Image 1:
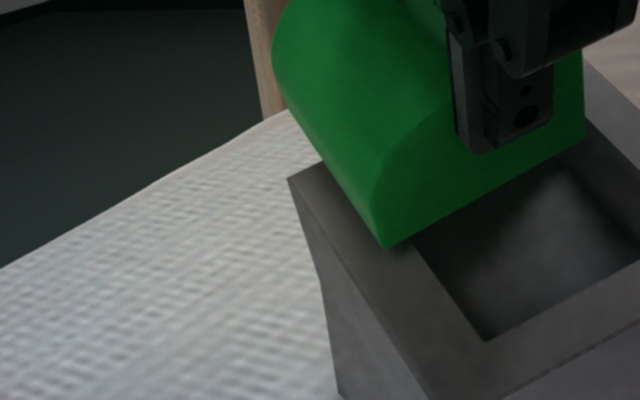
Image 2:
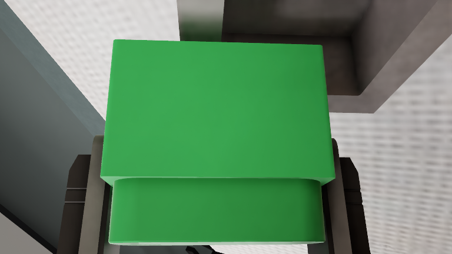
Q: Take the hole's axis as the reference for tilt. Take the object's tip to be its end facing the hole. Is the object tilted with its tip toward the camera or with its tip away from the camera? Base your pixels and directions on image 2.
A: It's tilted 4° with its tip toward the camera.
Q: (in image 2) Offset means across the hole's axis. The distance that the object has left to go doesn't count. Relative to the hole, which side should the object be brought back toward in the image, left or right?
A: Right
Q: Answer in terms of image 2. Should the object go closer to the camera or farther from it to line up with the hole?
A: Closer
